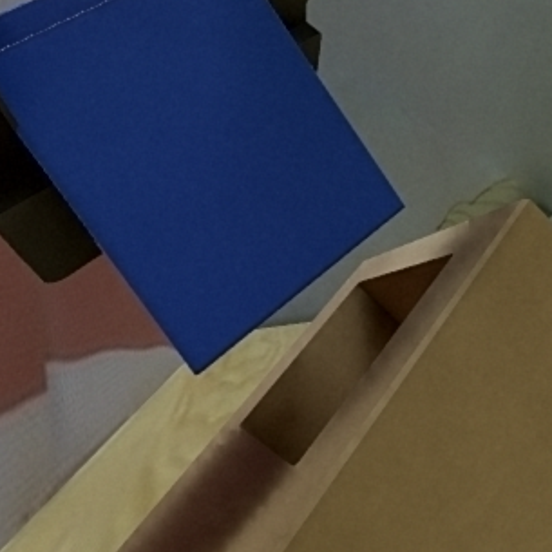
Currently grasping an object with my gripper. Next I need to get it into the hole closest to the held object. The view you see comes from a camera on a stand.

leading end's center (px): (277, 278)
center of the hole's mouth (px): (336, 347)
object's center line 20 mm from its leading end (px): (195, 163)
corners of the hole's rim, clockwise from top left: (358, 281), (455, 252), (294, 467), (238, 426)
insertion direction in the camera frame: [0.70, 0.71, 0.03]
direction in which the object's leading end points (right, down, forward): [0.56, 0.82, 0.09]
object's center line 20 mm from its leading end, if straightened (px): (178, 179)
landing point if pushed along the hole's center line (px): (346, 348)
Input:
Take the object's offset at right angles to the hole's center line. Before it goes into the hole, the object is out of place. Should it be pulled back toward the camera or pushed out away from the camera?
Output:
Pushed out
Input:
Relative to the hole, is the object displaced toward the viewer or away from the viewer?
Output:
Toward the viewer
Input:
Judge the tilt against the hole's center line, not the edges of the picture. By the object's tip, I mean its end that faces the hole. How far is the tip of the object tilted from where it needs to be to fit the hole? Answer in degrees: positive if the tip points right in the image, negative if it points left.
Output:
-9°
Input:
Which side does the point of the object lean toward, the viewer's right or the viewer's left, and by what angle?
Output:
The viewer's left, 9°
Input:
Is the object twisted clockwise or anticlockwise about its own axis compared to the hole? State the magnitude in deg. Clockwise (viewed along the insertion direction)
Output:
6° clockwise
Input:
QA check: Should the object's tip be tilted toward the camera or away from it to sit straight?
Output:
The tip should be tilted 5° toward the camera.
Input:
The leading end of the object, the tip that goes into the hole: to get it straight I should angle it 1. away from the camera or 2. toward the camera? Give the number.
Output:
2
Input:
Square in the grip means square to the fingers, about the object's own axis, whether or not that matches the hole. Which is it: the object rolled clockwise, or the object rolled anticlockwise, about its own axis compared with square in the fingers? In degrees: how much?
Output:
5° clockwise
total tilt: 11°
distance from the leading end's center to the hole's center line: 4.3 mm
